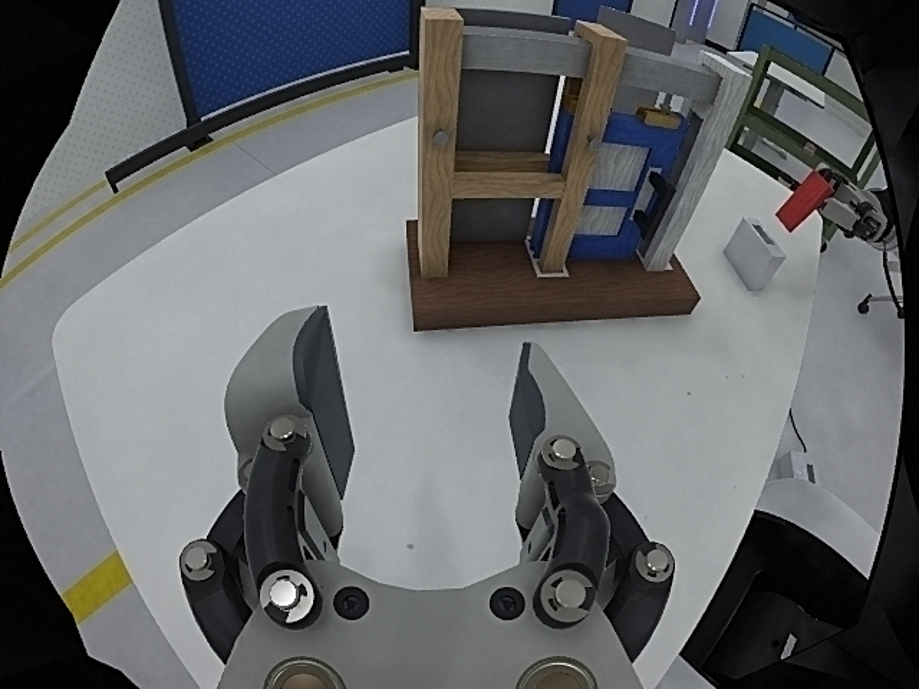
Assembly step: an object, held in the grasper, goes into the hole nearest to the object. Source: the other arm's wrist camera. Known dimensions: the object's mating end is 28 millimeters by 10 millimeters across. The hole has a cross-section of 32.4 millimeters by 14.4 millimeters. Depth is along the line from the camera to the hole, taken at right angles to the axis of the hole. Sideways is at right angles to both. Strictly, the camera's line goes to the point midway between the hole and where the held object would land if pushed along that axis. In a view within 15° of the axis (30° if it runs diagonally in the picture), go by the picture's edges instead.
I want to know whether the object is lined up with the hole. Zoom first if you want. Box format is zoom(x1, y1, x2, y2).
zoom(720, 120, 870, 270)
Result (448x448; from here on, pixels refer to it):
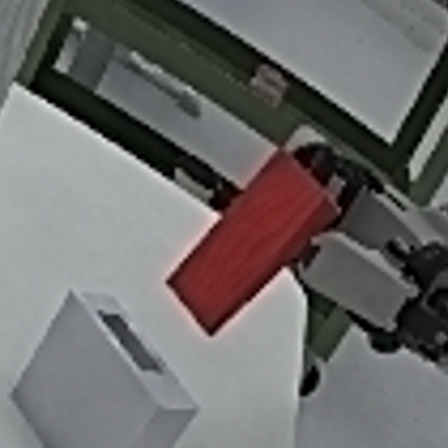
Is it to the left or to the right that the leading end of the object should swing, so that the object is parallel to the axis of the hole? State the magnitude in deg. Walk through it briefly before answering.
Leading end at [187, 309]
50 mm back along its center line: [278, 213]
If it were straight, that would be at [253, 197]
The difference has a component of 30.8 px to the right
At about 2.92 px/mm, that's 30.8 / 2.92 = 10.5 mm
Its top leans asin(10.5 / 50) = 12° that way, so its leading end points to the left
Final answer: Right, 12°
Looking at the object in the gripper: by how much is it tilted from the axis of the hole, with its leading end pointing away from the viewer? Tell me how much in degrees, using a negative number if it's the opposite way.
-17
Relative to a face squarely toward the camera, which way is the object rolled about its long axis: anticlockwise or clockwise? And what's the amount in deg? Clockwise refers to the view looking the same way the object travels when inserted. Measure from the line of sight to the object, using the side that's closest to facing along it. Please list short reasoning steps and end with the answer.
Across its leading end, its midline runs from [166, 283] to [208, 336]
Square to the camera, that would run from [161, 279] to [213, 340]
So it's rolled about 32° clockwise
Final answer: Clockwise, 32°
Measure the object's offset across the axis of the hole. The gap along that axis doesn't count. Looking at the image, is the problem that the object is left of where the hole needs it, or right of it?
It's right of it.
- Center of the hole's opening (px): [130, 341]
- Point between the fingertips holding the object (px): [276, 223]
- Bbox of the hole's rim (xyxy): [95, 311, 165, 373]
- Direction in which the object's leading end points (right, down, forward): [-0.41, 0.57, 0.71]
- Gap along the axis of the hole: 28.9 mm
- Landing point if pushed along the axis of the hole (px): [149, 369]
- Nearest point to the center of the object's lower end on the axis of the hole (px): [166, 281]
